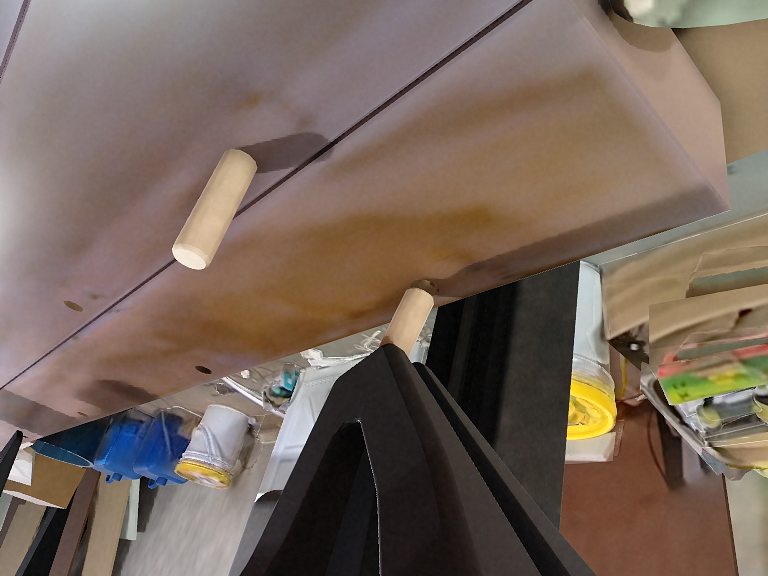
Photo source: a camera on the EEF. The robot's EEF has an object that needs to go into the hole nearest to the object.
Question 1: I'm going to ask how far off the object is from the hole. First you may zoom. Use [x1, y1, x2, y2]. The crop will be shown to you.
[360, 280, 460, 380]
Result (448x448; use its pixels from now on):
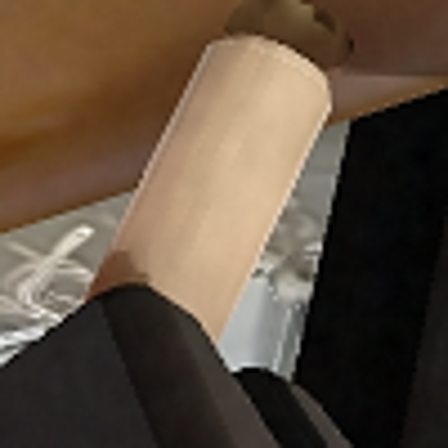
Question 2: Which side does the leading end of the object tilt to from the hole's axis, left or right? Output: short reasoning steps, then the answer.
Leading end at (276, 62)
10 mm back along its center line: (173, 274)
If it were straight, that would be at (224, 270)
The difference has a component of 48.7 px left
At about 25.09 px/mm, that's 48.7 / 25.09 = 1.9 mm
Its rear end leans asin(1.9 / 10) = 11° that way, so its leading end points right
Final answer: Right
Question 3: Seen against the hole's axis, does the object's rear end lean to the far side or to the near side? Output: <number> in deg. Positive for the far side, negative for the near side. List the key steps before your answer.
If it were straight, the object would be seen about 58° from end-on
It's seen about 72° from end-on
Its rear end leans 72 - 58 = 14° to the far side, so its leading end points to the near side
Final answer: 14
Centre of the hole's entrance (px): (289, 36)
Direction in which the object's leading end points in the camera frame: [0.43, -0.85, 0.29]
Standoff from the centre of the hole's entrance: 1.7 mm
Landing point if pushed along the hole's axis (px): (284, 29)
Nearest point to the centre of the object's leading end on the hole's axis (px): (281, 68)
